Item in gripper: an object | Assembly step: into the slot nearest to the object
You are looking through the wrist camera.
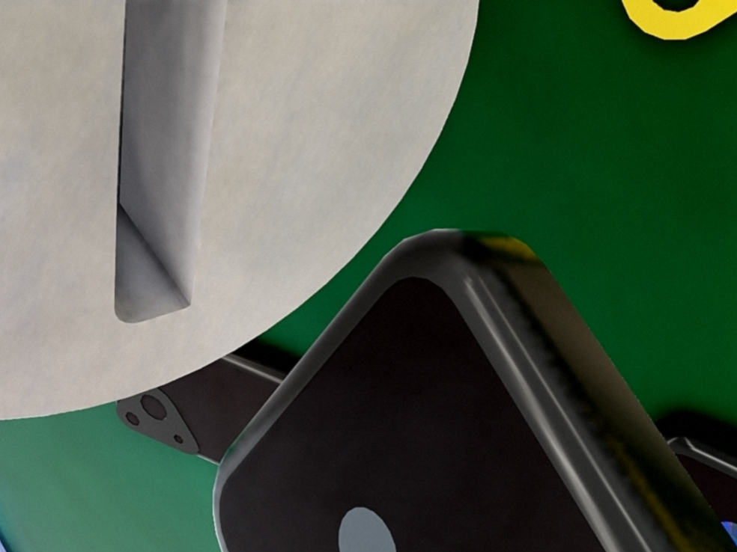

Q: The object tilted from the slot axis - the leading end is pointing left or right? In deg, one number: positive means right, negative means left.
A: +10

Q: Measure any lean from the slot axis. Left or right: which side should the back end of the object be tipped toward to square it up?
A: Right

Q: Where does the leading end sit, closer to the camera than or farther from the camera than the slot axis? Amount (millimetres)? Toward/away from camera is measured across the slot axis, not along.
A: farther, 11.0 mm

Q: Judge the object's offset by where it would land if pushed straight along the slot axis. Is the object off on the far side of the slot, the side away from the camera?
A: Yes

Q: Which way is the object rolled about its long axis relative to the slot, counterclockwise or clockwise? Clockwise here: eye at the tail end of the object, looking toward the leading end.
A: clockwise

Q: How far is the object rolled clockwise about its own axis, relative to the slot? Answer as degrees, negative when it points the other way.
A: +14

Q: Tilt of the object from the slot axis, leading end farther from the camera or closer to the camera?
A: closer

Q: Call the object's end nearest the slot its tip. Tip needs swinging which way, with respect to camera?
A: Away from the camera.

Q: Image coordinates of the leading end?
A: (317, 356)

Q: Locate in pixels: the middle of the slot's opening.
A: (166, 143)

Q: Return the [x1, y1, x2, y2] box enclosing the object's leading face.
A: [212, 215, 458, 461]

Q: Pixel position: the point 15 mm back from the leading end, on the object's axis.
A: (391, 499)

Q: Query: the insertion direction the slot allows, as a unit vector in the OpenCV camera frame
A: [-0.56, -0.66, 0.51]

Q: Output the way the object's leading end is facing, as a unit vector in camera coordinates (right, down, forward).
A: [-0.44, -0.79, 0.43]

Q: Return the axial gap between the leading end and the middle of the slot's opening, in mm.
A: 22.4 mm

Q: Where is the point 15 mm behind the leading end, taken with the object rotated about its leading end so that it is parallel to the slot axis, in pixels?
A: (412, 479)
